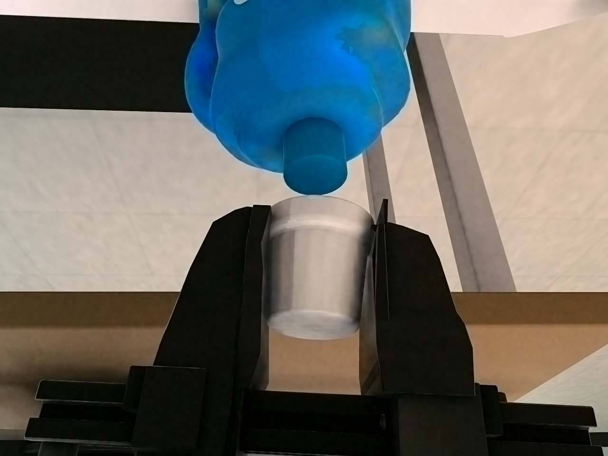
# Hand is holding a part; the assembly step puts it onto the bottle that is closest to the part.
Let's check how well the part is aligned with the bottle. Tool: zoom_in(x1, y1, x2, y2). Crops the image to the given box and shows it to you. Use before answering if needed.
zoom_in(120, 140, 390, 410)
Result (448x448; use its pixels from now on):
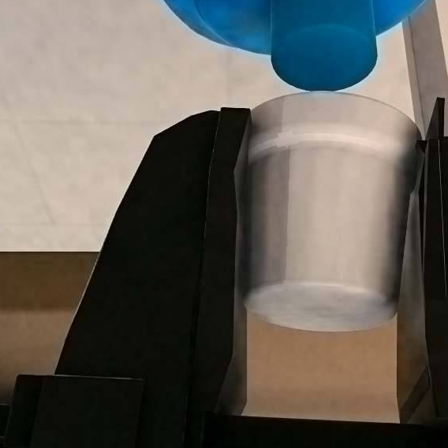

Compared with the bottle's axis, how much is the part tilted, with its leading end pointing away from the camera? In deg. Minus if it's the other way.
-4.9

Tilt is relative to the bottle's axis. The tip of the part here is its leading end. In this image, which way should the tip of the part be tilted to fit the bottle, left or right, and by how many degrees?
Left, 5.9 degrees

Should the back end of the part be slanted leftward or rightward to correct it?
It should be slanted rightward.

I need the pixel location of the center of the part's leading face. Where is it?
(329, 138)

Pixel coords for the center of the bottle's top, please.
(324, 61)

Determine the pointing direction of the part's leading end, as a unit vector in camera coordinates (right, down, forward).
[0.07, -0.88, 0.47]

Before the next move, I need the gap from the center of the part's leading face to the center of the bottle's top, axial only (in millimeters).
13.3 mm

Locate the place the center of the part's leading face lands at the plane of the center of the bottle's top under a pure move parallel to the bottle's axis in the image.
(324, 62)
